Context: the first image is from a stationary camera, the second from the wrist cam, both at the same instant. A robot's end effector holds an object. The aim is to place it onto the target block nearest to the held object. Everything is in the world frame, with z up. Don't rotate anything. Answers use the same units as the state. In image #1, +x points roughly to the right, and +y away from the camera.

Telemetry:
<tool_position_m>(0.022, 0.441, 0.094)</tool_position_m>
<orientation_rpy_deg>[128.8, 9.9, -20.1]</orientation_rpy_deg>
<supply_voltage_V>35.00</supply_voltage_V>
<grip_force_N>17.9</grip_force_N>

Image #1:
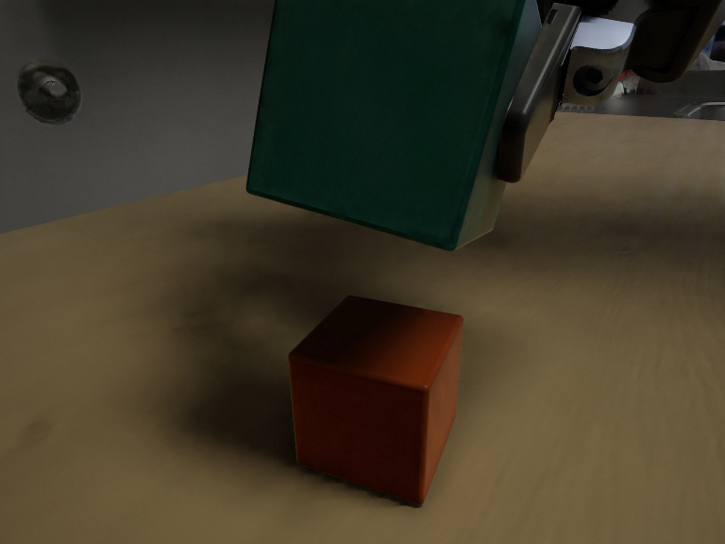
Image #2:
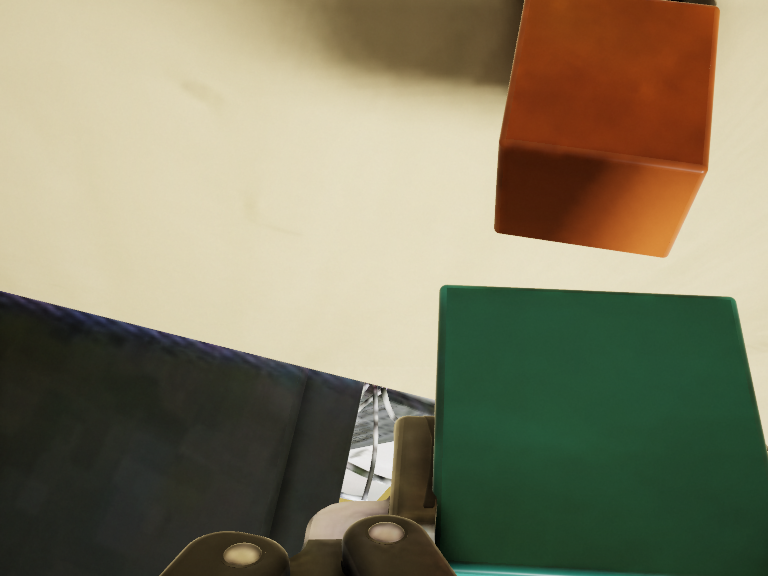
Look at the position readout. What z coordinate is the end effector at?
0.094 m
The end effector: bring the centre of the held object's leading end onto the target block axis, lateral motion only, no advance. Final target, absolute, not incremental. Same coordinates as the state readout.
(0.022, 0.441, 0.094)
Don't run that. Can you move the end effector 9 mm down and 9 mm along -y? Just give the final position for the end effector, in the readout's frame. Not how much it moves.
(0.022, 0.432, 0.085)
